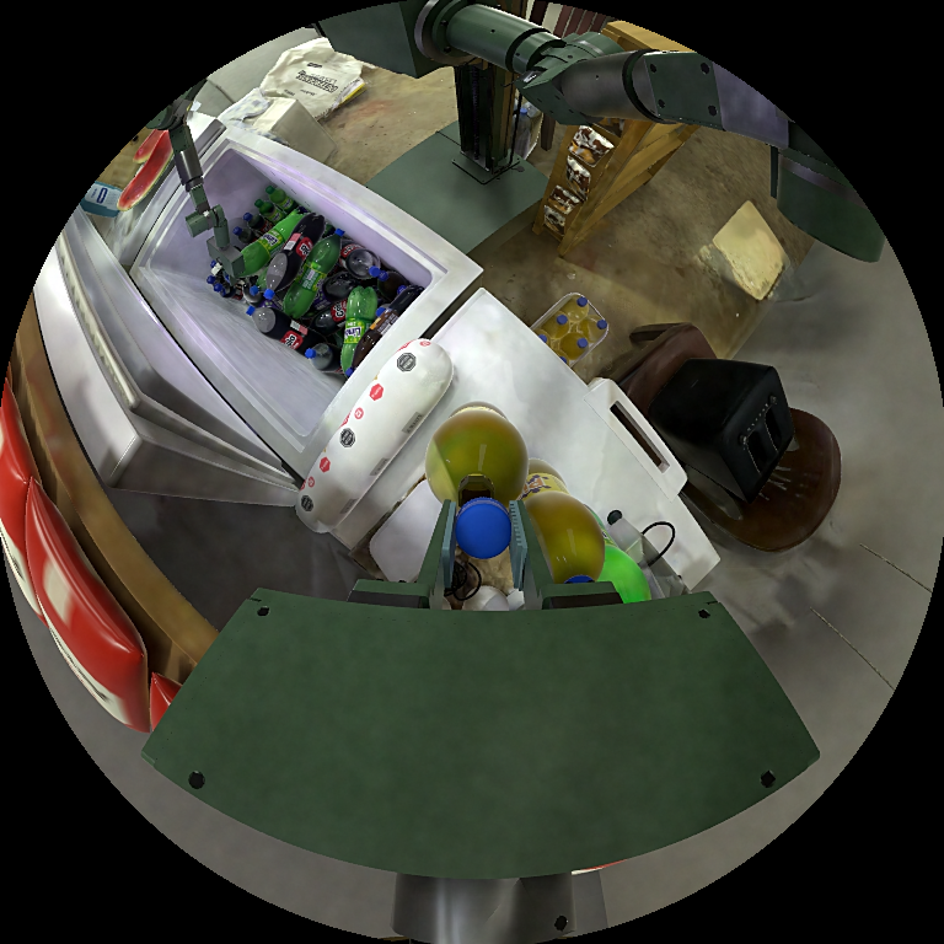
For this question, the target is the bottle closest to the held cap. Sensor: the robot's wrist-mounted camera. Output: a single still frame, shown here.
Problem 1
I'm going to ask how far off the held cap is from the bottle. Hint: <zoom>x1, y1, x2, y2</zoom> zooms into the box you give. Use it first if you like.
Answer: <zoom>440, 460, 570, 590</zoom>
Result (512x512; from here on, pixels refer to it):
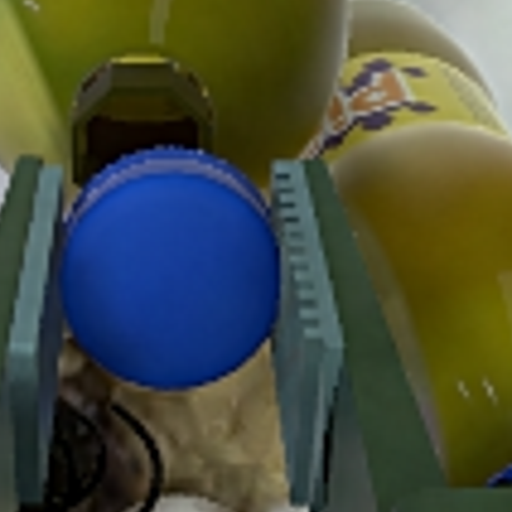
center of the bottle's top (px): (142, 153)
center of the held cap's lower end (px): (170, 257)
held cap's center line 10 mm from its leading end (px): (171, 272)
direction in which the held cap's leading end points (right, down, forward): [0.02, -0.04, 1.00]
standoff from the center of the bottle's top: 0.0357 m
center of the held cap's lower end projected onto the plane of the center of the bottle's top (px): (167, 168)
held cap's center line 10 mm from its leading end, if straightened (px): (171, 288)
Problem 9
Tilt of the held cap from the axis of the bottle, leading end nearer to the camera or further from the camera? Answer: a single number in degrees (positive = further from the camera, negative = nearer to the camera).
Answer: 13.2
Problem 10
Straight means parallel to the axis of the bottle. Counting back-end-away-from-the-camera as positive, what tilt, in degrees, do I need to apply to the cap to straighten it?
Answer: 13.2 degrees
